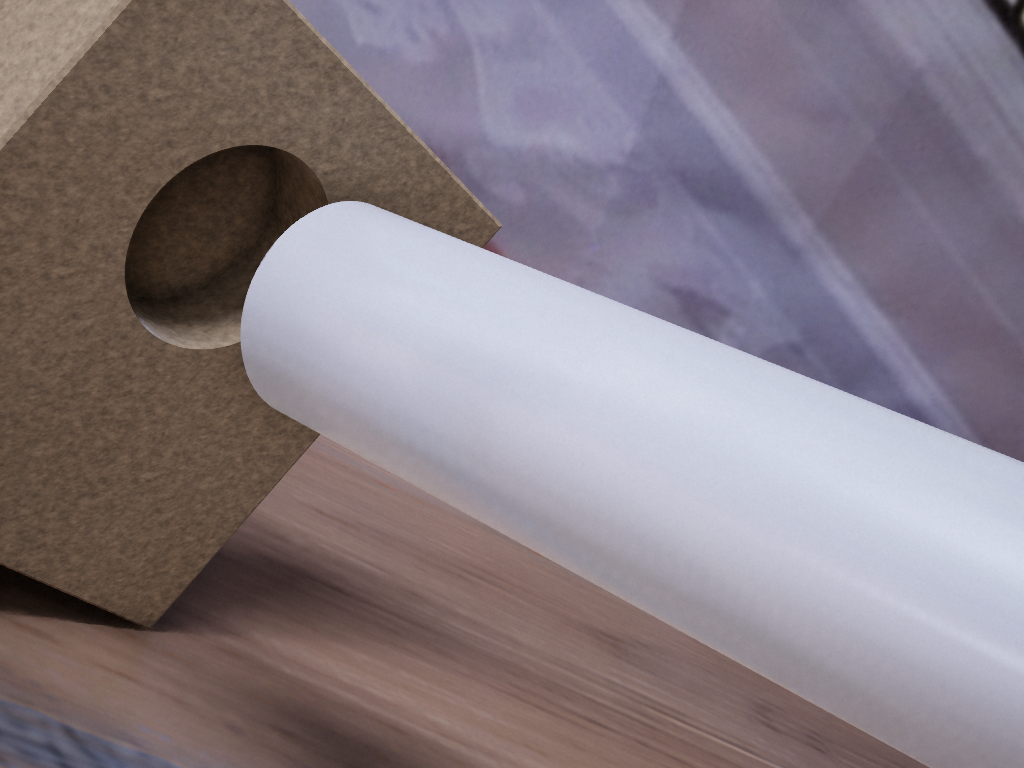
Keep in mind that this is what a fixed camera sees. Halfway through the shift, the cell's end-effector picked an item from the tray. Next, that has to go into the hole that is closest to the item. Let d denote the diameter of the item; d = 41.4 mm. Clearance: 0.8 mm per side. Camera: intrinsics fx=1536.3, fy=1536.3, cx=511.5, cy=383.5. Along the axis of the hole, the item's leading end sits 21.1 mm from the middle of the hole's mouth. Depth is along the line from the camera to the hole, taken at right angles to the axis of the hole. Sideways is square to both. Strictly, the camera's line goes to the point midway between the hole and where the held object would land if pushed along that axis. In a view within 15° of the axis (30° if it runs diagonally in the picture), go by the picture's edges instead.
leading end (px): x=325, y=307
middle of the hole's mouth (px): x=231, y=250
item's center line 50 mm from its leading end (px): x=523, y=400
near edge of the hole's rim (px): x=162, y=186
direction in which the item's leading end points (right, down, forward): [-0.72, -0.33, 0.61]
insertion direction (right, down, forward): [-0.60, -0.52, 0.62]
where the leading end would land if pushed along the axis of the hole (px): x=268, y=254
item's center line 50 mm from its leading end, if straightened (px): x=484, y=455
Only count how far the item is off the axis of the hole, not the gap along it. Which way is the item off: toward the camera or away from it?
Away from the camera, 7.5 mm.
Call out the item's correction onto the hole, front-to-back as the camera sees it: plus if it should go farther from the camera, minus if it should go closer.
-7.5 mm
